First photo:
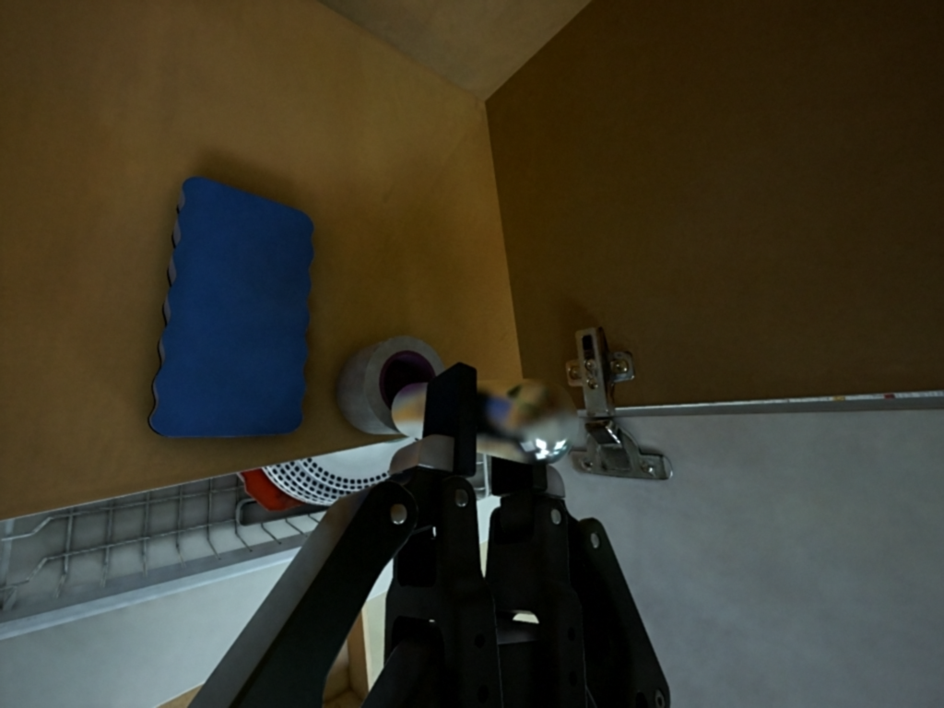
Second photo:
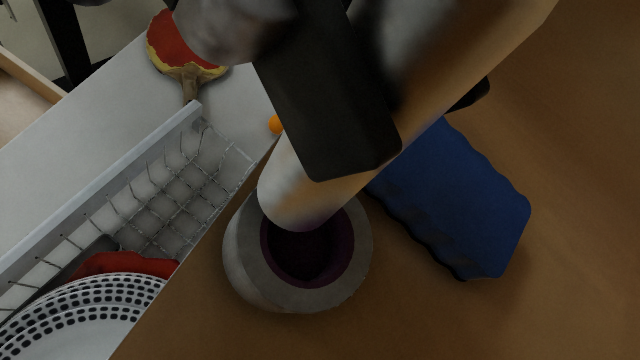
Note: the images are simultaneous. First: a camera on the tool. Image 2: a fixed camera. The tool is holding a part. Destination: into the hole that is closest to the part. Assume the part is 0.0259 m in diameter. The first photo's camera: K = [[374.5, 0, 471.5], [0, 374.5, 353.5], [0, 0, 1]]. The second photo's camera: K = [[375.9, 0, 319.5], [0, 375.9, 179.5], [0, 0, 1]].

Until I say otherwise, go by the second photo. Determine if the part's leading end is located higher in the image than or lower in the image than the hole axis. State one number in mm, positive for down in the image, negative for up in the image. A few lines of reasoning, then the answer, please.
Leading end at [294, 195], hole at [309, 236]
Gap along the axis ≈ 10.1 mm
Pushed straight in, it lands at [285, 203]
Its miss has a component of 31.2 px up in the image
Scale that way ≈ 2.8 px/mm
Offset = 31.2 / 2.8 = 11.1 mm
Final answer: -11.1
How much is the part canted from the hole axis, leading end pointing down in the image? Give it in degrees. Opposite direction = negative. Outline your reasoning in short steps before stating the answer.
Leading end at [294, 195]
50 mm back along its center line: [365, 104]
If it were straight, that would be at [366, 133]
The difference has a component of 30.9 px up in the image
At about 4.17 px/mm, that's 30.9 / 4.17 = 7.4 mm
Its tail end leans asin(7.4 / 50) = 9° that way, so its leading end points down in the image
Final answer: +9
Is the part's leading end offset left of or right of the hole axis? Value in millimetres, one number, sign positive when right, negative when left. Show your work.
Leading end at [294, 195], hole at [309, 236]
Gap along the axis ≈ 10.1 mm
Pushed straight in, it lands at [285, 203]
Its miss has a component of 24.0 px left
Scale that way ≈ 2.72 px/mm
Offset = 24.0 / 2.72 = 8.8 mm
Final answer: -8.8
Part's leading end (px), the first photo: [415, 409]
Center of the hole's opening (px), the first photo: [409, 383]
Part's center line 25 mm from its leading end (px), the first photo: [441, 412]
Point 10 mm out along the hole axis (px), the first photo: [420, 381]
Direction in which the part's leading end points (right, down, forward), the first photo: [-0.57, 0.08, 0.82]
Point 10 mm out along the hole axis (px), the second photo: [319, 231]
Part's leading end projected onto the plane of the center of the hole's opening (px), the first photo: [404, 410]
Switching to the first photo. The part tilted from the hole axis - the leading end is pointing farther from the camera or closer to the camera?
Farther
